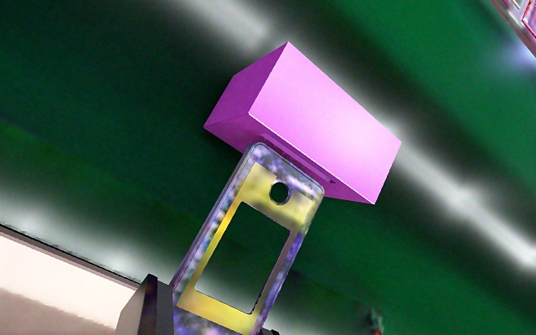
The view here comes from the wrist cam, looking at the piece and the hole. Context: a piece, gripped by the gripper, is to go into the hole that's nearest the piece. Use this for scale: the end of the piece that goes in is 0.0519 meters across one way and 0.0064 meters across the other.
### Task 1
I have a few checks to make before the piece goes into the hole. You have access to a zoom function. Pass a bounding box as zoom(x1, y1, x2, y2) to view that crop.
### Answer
zoom(140, 0, 460, 320)
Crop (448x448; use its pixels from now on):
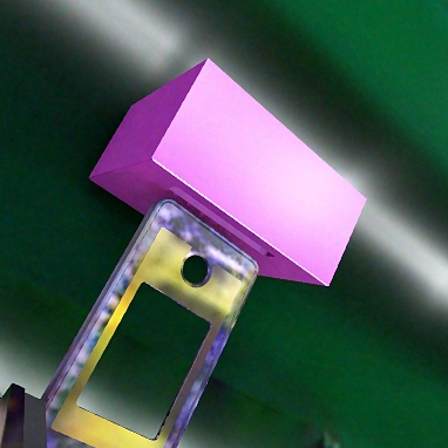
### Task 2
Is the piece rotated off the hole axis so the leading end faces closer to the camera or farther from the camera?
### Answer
farther
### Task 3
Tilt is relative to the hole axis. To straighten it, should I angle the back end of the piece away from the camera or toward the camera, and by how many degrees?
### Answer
Away from the camera, 4 degrees
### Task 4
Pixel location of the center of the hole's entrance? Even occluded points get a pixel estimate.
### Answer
(223, 223)
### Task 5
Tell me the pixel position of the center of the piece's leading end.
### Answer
(212, 230)
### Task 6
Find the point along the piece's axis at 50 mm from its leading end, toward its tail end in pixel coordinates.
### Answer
(151, 349)
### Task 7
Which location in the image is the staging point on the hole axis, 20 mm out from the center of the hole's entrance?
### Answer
(201, 268)
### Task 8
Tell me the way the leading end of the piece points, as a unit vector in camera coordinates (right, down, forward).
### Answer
[0.45, -0.85, 0.28]
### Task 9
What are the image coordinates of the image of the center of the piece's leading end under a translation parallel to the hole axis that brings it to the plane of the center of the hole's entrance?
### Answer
(218, 218)
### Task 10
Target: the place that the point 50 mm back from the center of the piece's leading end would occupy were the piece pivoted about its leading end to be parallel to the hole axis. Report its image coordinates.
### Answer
(151, 349)
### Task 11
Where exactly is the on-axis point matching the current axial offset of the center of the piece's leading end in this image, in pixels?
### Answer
(217, 236)
